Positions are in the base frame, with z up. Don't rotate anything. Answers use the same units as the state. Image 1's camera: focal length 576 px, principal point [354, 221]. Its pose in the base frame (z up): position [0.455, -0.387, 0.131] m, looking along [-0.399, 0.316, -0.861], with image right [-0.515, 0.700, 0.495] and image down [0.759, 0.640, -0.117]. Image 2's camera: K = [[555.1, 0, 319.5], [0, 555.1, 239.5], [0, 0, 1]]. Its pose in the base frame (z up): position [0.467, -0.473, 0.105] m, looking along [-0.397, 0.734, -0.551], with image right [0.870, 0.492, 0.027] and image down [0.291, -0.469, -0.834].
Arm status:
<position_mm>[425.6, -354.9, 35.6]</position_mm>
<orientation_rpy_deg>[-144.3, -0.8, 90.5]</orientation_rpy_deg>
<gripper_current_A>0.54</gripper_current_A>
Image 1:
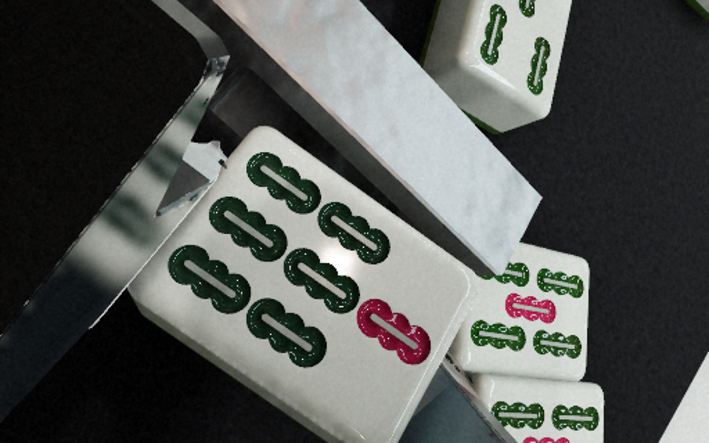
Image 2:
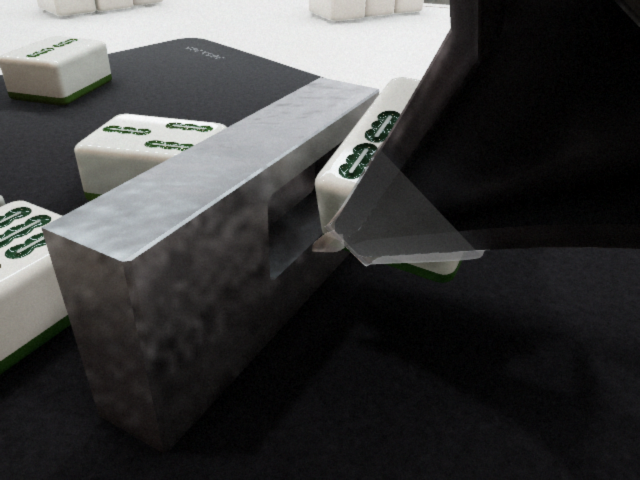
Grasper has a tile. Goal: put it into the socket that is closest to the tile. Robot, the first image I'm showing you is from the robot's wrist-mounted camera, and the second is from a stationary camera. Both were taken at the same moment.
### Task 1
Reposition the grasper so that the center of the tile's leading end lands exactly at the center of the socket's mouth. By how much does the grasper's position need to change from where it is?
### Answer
[-5.9, -8.7, -10.3]
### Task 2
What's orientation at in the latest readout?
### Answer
[-144.3, -0.8, 90.5]
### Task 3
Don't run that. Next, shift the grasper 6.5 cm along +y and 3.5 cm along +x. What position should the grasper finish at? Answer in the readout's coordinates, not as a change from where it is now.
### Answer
[460.6, -289.9, 35.6]
